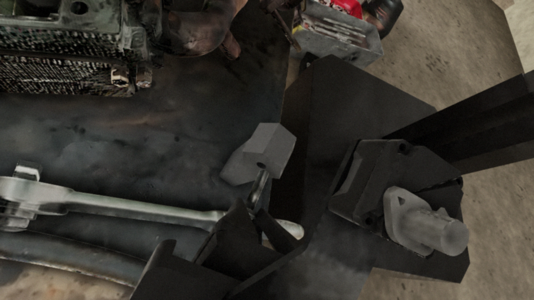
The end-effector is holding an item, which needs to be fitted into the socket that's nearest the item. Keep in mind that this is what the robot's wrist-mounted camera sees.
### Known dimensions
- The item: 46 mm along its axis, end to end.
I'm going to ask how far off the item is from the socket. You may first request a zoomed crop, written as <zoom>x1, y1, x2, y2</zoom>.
<zoom>230, 130, 330, 230</zoom>
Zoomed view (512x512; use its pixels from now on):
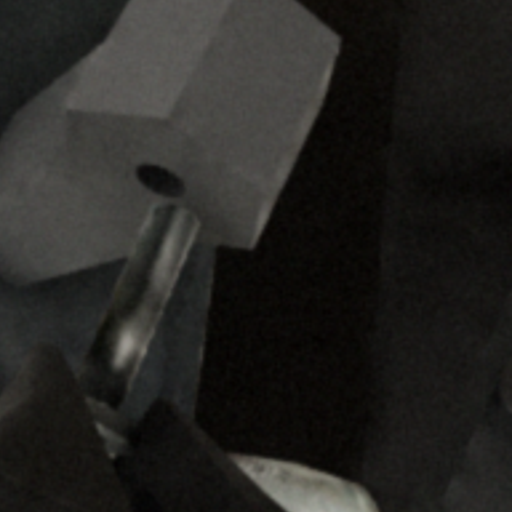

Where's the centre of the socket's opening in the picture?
[160, 181]

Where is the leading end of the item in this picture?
[176, 214]

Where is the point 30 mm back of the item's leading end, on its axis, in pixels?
[99, 390]

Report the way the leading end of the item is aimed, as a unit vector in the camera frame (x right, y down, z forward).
[0.37, -0.82, 0.44]

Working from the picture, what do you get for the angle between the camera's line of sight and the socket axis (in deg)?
63 deg

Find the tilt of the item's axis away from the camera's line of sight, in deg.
68 deg

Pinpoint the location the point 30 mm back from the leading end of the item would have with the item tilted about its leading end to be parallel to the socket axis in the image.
[89, 380]

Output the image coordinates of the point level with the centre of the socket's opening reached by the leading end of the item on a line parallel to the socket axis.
[187, 193]

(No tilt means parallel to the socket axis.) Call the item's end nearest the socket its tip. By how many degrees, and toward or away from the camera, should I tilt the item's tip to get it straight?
4 degrees, away from the camera.

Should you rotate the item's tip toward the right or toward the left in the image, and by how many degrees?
Toward the right, 4°

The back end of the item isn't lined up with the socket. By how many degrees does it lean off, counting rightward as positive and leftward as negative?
+4°

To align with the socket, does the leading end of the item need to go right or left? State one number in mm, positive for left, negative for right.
4.6

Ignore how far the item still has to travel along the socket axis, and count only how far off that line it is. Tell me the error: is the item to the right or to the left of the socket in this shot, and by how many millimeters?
To the right, 4.6 millimeters
